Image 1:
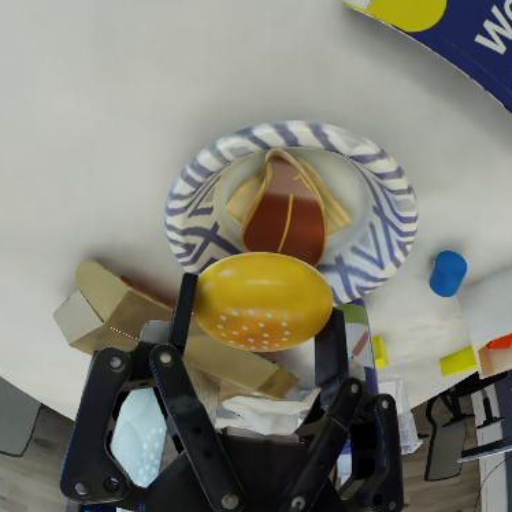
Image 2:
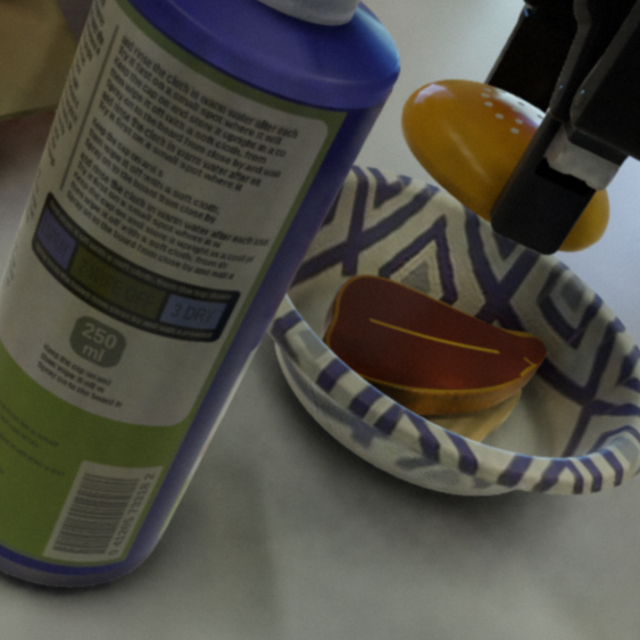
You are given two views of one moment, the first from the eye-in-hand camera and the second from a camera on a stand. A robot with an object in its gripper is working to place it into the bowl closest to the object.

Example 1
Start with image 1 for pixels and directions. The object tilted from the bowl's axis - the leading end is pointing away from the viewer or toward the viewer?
away
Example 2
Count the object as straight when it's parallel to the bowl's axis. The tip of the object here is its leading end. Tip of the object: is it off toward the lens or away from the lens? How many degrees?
Away from the lens, 2°
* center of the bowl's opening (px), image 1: (292, 246)
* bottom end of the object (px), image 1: (261, 298)
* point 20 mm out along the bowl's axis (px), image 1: (294, 272)
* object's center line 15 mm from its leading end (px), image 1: (260, 323)
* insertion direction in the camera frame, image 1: [0.08, -0.84, 0.53]
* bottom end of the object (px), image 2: (499, 179)
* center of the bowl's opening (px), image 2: (464, 305)
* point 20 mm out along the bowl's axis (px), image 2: (494, 257)
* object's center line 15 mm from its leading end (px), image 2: (524, 140)
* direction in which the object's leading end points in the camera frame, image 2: [-0.53, 0.69, 0.49]
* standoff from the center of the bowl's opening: 37.0 mm
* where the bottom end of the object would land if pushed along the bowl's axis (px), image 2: (444, 271)
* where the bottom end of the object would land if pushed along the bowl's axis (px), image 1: (263, 246)
